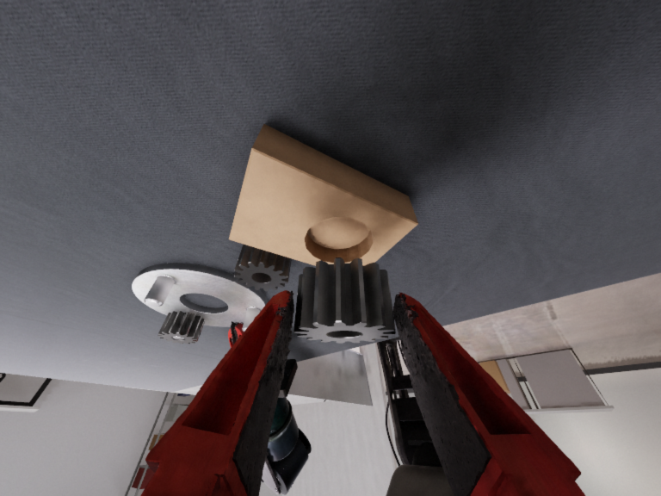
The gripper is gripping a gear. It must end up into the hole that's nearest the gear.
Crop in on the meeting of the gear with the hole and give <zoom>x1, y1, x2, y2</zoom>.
<zoom>200, 110, 460, 370</zoom>
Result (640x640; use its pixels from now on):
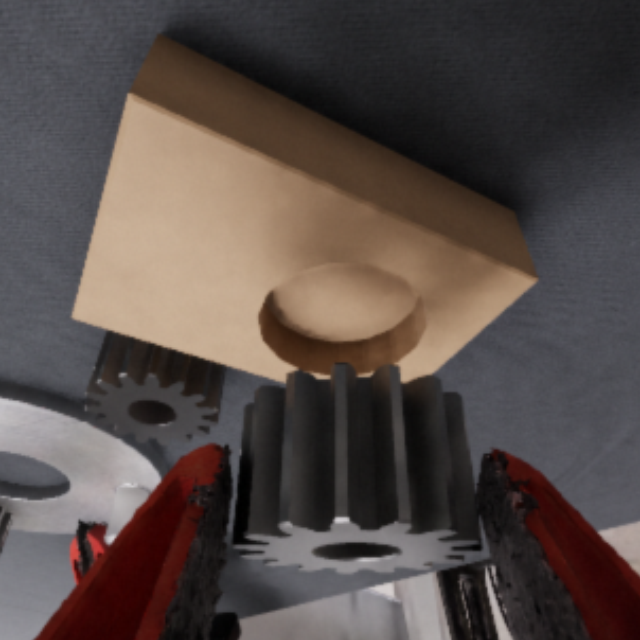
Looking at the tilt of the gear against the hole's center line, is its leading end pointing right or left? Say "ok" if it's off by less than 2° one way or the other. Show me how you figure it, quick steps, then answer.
Leading end at (353, 414)
20 mm back along its center line: (355, 518)
If it were straight, that would be at (357, 513)
The difference has a component of 1.6 px left
At about 5.74 px/mm, that's 1.6 / 5.74 = 0.3 mm
Its back end leans asin(0.3 / 20) = 1° that way, so its leading end points right
Answer: ok
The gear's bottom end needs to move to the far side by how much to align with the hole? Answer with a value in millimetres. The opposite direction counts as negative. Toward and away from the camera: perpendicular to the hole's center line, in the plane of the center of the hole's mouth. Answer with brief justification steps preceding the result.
Leading end at (353, 414), hole at (342, 326)
Gap along the axis ≈ 36.7 mm
Pushed straight in, it lands at (348, 284)
Its miss has a component of 41.2 px to the near side
Scale that way ≈ 2.77 px/mm
Offset = 41.2 / 2.77 = 14.9 mm
Answer: +14.9
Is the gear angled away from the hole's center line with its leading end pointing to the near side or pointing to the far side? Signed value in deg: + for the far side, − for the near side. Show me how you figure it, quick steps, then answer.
If it were straight, the gear would be seen about 58° from end-on
It's seen about 66° from end-on
Its back end leans 66 - 58 = 8° to the far side, so its leading end points to the near side
Answer: -8
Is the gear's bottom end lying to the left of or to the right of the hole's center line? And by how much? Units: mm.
1.9 mm right
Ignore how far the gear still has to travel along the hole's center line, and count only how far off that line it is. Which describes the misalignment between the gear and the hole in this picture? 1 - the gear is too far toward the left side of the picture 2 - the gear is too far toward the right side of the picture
2
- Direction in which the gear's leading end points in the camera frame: [0.01, -0.84, 0.53]
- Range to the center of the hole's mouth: 14.2 cm
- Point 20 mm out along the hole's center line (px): (344, 389)
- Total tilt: 8°
